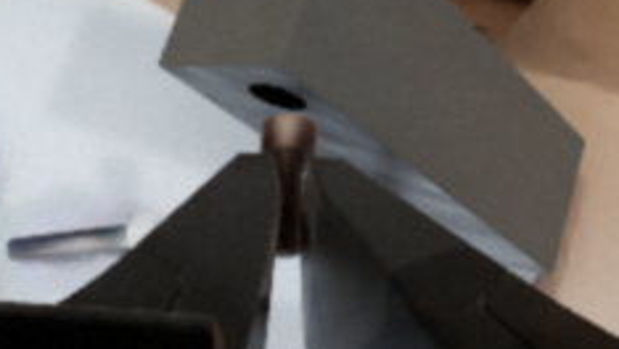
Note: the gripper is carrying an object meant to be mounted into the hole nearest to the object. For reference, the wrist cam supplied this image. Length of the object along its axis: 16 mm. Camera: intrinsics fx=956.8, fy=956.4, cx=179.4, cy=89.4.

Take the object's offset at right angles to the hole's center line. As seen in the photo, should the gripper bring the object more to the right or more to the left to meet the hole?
It should bring it more to the left.
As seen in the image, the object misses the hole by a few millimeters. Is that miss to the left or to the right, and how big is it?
To the right, 2.4 mm
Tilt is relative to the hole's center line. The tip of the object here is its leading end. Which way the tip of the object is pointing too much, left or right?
It points too much to the left.
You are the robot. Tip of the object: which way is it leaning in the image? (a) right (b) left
b
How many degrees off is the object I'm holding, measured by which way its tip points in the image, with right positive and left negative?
-14.7°
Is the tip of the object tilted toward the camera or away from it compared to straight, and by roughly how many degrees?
Away from the camera, 5.9°
